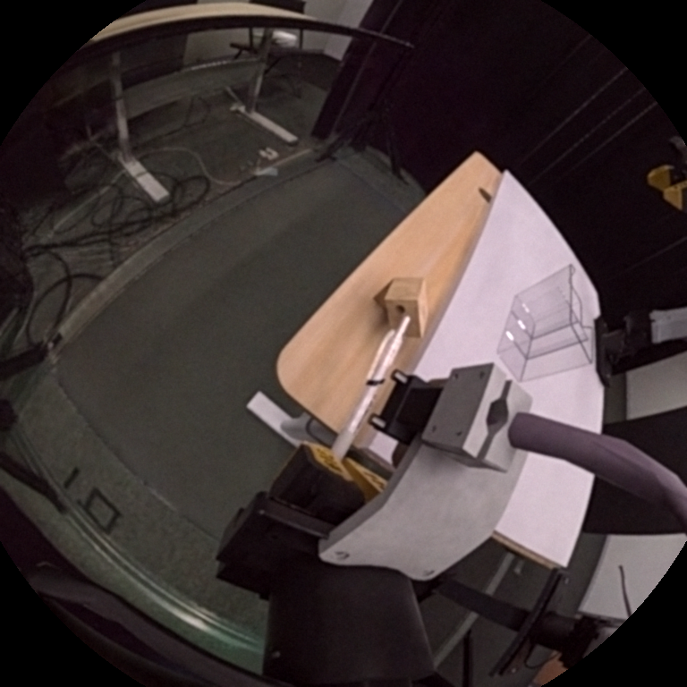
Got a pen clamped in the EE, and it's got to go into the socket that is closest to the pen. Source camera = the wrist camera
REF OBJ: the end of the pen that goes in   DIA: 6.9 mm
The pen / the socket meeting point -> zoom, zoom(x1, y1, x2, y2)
zoom(350, 280, 450, 380)
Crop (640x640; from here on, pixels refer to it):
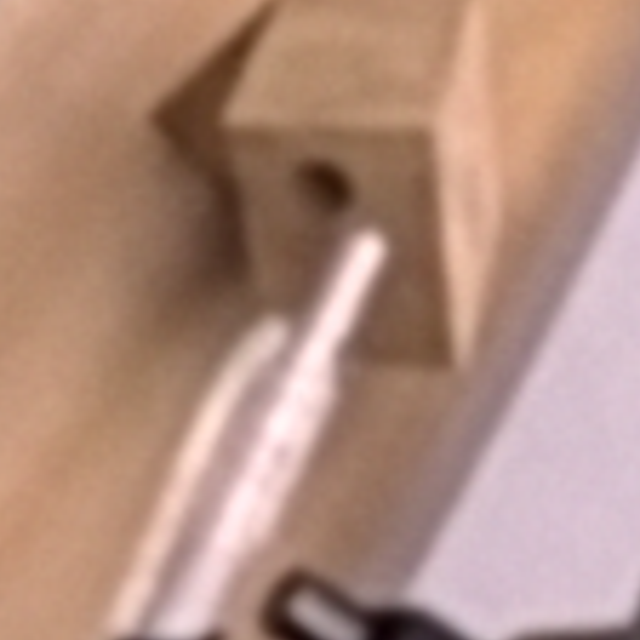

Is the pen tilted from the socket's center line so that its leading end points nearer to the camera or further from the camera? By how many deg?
24° nearer

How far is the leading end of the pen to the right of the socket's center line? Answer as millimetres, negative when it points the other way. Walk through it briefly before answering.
Leading end at (372, 229), socket at (320, 187)
Gap along the axis ≈ 2.8 mm
Pushed straight in, it lands at (377, 215)
Its miss has a component of 62.6 px to the right
Scale that way ≈ 8.28 px/mm
Offset = 62.6 / 8.28 = 7.6 mm
Final answer: 7.6

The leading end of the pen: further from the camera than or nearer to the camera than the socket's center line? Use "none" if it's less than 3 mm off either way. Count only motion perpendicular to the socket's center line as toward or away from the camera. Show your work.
Leading end at (372, 229), socket at (320, 187)
Gap along the axis ≈ 2.8 mm
Pushed straight in, it lands at (377, 215)
Its miss has a component of 6.5 px further from the camera
Scale that way ≈ 6.38 px/mm
Offset = 6.5 / 6.38 = 1.0 mm
Final answer: none

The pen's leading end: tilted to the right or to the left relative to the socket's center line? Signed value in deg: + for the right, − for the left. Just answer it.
6

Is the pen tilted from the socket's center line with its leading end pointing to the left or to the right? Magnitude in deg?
6° right
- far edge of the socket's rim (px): (312, 212)
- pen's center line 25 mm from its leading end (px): (286, 407)
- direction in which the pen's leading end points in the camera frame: [0.47, -0.84, 0.25]
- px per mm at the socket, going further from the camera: 6.4
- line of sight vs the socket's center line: 40°
